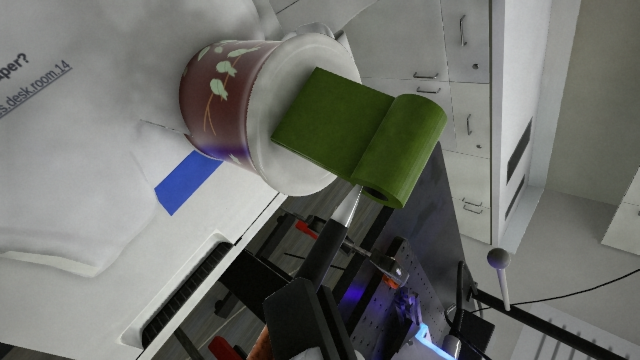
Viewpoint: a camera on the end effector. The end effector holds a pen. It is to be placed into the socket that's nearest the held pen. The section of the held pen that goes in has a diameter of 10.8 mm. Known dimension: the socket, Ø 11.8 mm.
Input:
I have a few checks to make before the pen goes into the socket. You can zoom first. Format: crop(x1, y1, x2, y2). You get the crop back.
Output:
crop(320, 140, 430, 250)
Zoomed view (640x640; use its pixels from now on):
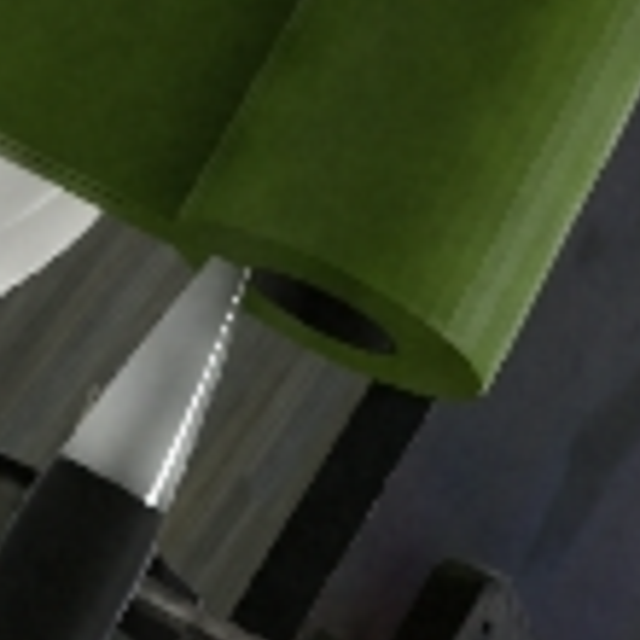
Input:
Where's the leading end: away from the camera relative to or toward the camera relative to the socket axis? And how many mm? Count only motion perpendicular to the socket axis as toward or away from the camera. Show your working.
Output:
Leading end at (231, 267), socket at (322, 312)
Gap along the axis ≈ 1.7 mm
Pushed straight in, it lands at (242, 248)
Its miss has a component of 18.5 px toward the camera
Scale that way ≈ 3.2 px/mm
Offset = 18.5 / 3.2 = 5.8 mm
So: Toward, 5.8 mm
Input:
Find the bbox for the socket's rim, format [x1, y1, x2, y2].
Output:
[256, 273, 390, 351]
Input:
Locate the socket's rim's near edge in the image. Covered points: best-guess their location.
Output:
(333, 297)
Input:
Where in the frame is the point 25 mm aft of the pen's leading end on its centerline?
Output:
(72, 554)
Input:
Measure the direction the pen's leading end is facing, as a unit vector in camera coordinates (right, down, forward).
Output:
[0.50, -0.86, 0.13]
